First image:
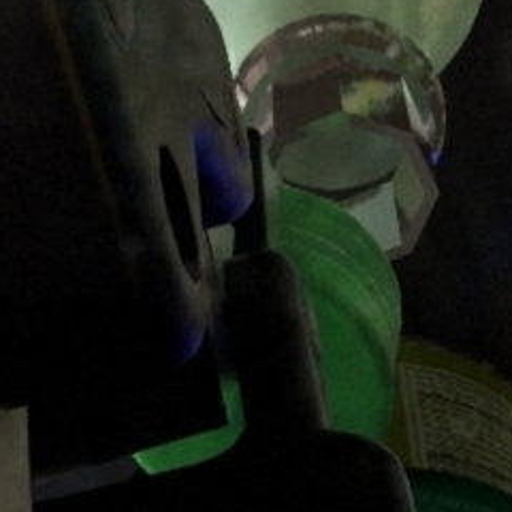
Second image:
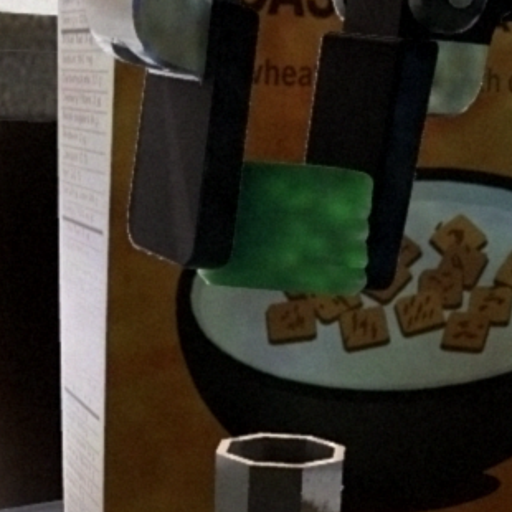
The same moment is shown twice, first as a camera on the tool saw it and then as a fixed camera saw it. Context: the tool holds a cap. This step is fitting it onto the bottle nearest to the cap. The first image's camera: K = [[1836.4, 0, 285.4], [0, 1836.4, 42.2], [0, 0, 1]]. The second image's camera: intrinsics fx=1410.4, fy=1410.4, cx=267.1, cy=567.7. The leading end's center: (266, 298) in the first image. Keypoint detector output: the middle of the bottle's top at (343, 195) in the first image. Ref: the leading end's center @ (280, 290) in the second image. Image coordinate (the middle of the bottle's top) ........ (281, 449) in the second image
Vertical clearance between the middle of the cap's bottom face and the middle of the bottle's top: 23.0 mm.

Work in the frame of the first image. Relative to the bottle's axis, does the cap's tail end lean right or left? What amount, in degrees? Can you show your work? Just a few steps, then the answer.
Leading end at (266, 298)
10 mm back along its center line: (256, 350)
If it were straight, that would be at (267, 358)
The difference has a component of 11.0 px left
At about 10.99 px/mm, that's 11.0 / 10.99 = 1.0 mm
Its tail end leans asin(1.0 / 10) = 6° that way, so its leading end points right
So: left, 6°
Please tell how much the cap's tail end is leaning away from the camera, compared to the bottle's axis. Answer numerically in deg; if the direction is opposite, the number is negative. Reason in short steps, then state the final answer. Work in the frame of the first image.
If it were straight, the cap would be seen about 32° from end-on
It's seen about 28° from end-on
Its tail end leans 32 - 28 = 4° towards the camera, so its leading end points away from the camera
So: -4
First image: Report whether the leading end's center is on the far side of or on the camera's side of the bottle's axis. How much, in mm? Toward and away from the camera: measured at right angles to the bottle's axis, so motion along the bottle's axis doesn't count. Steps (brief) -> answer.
The first image: leading end at (266, 298), bottle at (343, 195)
The second image: leading end at (280, 290), bottle at (281, 449)
Let g be the gap along the axis, d the offset away from the first image's camera, and s the offset to the right in the first image
s ≈ -8.6 mm
In the first image it looks 9.0 mm out along the axis: 0.49 g + 0.87 d + 0.04 s = 9.0
In the second image it looks 24.5 mm out along the axis: 0.97 g - 0.09 d - 0.23 s = 24.5
Solving: g = 23.0 mm, d = -2.2 mm
So: camera's side, 2.2 mm
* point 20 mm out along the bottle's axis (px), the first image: (354, 295)
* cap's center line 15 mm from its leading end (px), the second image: (288, 189)
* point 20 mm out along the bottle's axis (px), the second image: (286, 319)
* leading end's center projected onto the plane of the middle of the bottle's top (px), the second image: (275, 435)
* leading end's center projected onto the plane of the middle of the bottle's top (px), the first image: (263, 183)
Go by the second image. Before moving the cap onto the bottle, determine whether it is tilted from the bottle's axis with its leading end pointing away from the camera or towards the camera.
towards
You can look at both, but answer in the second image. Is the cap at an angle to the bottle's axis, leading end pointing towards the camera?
yes
